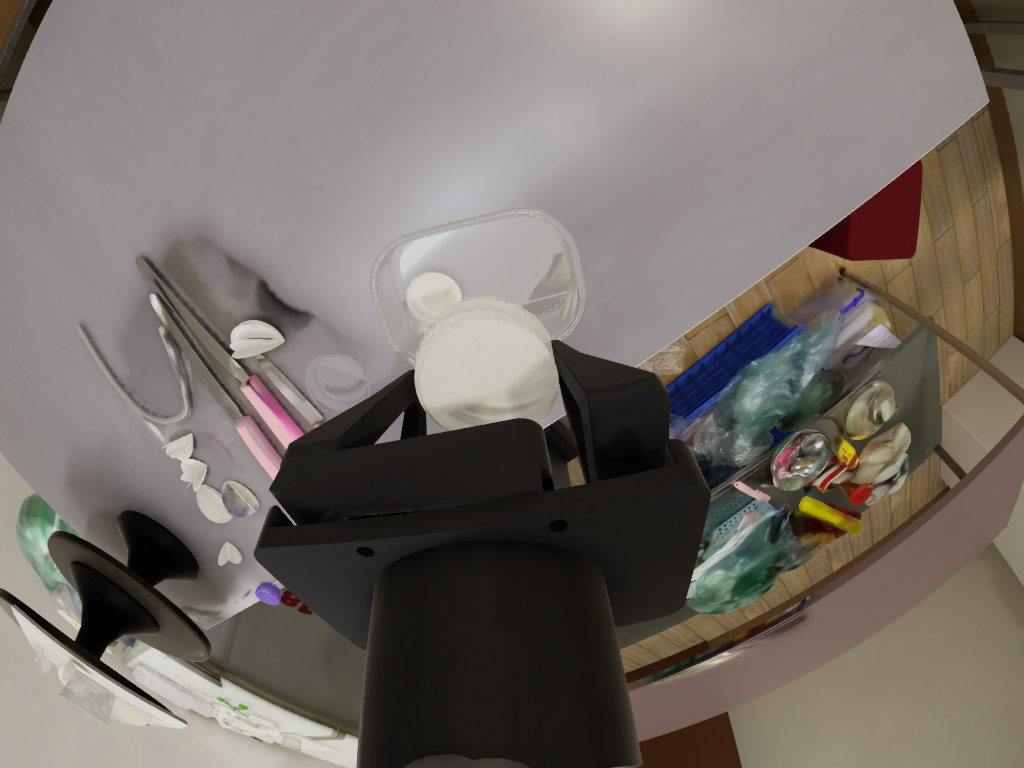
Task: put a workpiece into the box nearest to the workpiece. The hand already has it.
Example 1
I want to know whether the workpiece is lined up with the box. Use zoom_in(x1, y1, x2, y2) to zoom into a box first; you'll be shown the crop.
zoom_in(320, 60, 780, 520)
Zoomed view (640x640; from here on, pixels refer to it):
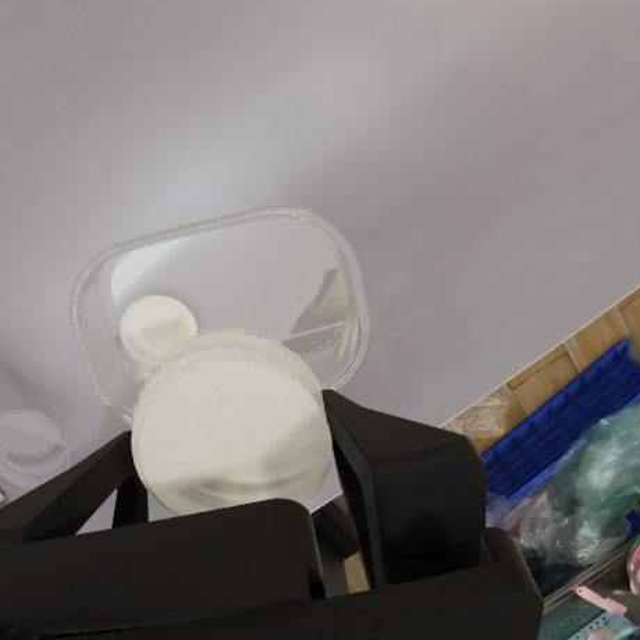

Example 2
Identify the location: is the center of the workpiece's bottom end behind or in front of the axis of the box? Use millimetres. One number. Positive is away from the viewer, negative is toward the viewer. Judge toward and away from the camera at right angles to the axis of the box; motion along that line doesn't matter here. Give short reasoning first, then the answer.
Leading end at (233, 406), box at (218, 327)
Gap along the axis ≈ 102.9 mm
Pushed straight in, it lands at (241, 306)
Its miss has a component of 24.1 px toward the viewer
Scale that way ≈ 2.02 px/mm
Offset = 24.1 / 2.02 = 11.9 mm
So: -11.9

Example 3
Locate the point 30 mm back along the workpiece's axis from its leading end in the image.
(229, 450)

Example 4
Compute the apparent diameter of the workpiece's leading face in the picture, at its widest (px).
166 px

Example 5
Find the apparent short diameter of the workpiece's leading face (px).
150 px

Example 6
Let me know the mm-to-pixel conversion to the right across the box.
2.1

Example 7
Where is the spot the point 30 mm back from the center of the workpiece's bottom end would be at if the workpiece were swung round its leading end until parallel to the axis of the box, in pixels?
(229, 457)
